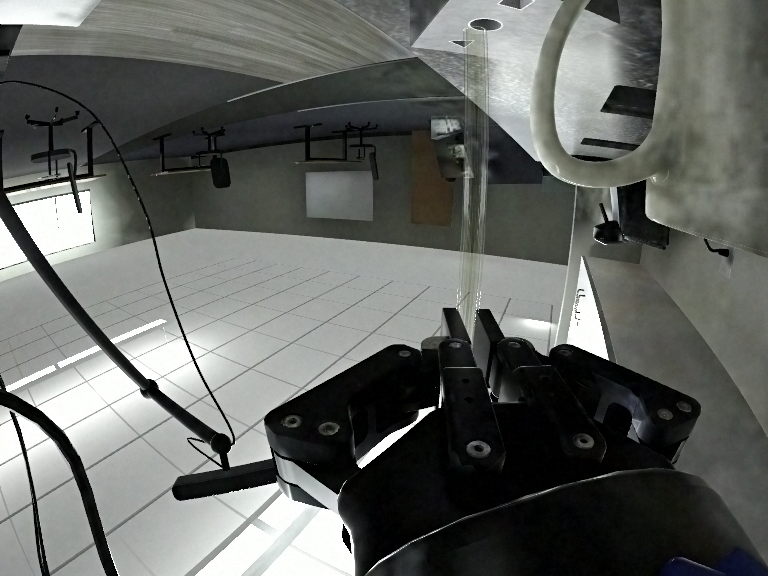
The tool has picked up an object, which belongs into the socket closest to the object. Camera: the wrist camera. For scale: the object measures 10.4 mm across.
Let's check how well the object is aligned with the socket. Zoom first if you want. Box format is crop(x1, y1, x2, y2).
crop(430, 0, 530, 100)
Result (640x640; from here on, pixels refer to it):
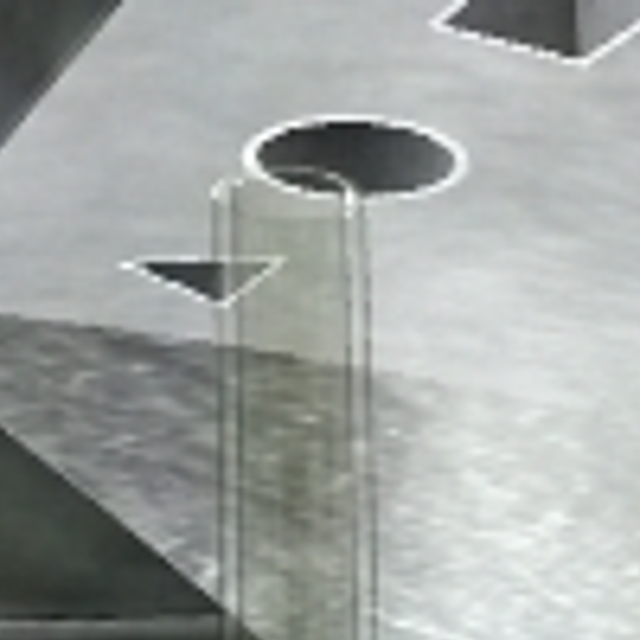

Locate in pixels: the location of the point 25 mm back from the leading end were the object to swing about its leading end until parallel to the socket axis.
(296, 525)

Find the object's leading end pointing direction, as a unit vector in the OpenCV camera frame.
[0.01, -0.95, -0.30]

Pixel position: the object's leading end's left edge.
(211, 193)

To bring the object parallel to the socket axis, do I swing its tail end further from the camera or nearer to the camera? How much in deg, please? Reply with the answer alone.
Further, 1°

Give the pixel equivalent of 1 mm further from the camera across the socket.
5.4

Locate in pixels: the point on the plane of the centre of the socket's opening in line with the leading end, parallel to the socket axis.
(286, 156)

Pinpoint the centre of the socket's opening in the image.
(355, 160)

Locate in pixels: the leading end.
(288, 193)

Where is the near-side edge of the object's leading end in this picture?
(285, 164)
